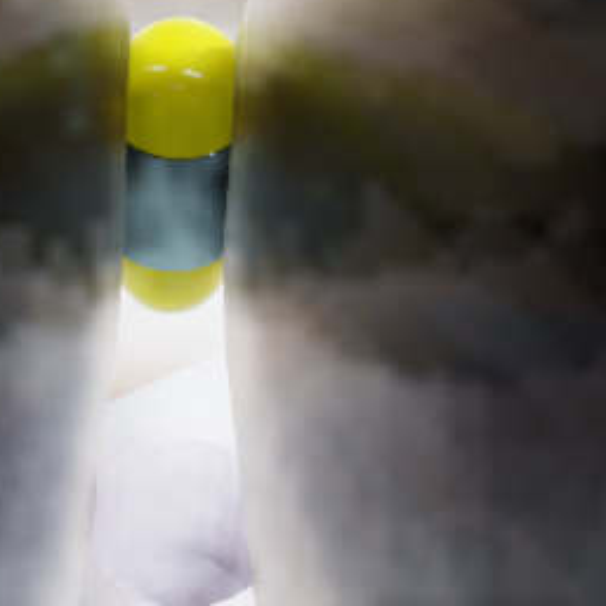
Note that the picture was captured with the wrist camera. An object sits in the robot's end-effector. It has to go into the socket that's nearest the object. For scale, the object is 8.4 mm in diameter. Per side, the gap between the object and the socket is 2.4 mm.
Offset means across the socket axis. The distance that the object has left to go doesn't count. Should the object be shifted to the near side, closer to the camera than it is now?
Yes
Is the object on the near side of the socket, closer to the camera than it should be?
No
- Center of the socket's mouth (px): (183, 518)
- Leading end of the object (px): (169, 296)
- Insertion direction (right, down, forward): [-0.09, 0.85, 0.52]
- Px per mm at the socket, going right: 14.9
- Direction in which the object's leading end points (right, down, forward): [-0.07, 0.85, 0.52]
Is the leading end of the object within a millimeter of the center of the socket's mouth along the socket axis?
No
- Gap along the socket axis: 13.2 mm
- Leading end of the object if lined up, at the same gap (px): (196, 383)
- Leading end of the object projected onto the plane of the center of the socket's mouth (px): (158, 428)
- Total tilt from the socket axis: 1°
